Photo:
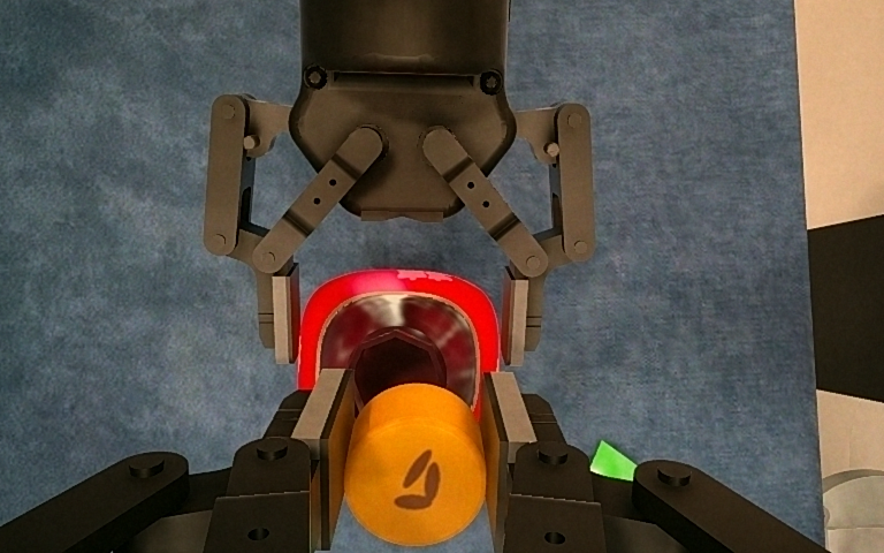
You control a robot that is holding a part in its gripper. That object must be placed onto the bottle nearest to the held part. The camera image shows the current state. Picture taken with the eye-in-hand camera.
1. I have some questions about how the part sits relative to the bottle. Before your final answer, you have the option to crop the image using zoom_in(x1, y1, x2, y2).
zoom_in(220, 203, 570, 553)
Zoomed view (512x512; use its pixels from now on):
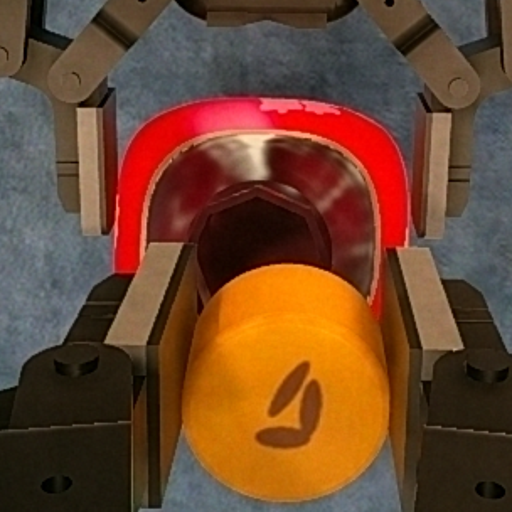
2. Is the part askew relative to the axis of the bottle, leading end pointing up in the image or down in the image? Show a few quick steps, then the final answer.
Leading end at (287, 352)
10 mm back along its center line: (287, 385)
If it were straight, that would be at (288, 366)
The difference has a component of 19.8 px down in the image
At about 6.84 px/mm, that's 19.8 / 6.84 = 2.9 mm
Its back end leans asin(2.9 / 10) = 17° that way, so its leading end points up in the image
So: up
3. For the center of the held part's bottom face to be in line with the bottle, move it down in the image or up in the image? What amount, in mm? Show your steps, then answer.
Leading end at (287, 352), bottle at (255, 264)
Gap along the axis ≈ 5.8 mm
Pushed straight on, it lands at (287, 346)
Its miss has a component of 81.9 px down in the image
Scale that way ≈ 6.17 px/mm
Offset = 81.9 / 6.17 = 13.3 mm
So: up, 13.3 mm
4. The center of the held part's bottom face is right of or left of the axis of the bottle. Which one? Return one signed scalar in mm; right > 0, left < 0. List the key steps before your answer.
Leading end at (287, 352), bottle at (255, 264)
Gap along the axis ≈ 5.8 mm
Pushed straight on, it lands at (287, 346)
Its miss has a component of 31.9 px right
Scale that way ≈ 6.13 px/mm
Offset = 31.9 / 6.13 = 5.2 mm
So: 5.2
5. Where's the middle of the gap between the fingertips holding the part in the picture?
(288, 321)
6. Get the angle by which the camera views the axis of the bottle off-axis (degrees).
6°
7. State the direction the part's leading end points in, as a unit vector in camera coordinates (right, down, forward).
[-0.03, -0.24, 0.97]
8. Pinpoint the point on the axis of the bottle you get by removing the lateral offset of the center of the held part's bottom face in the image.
(254, 268)
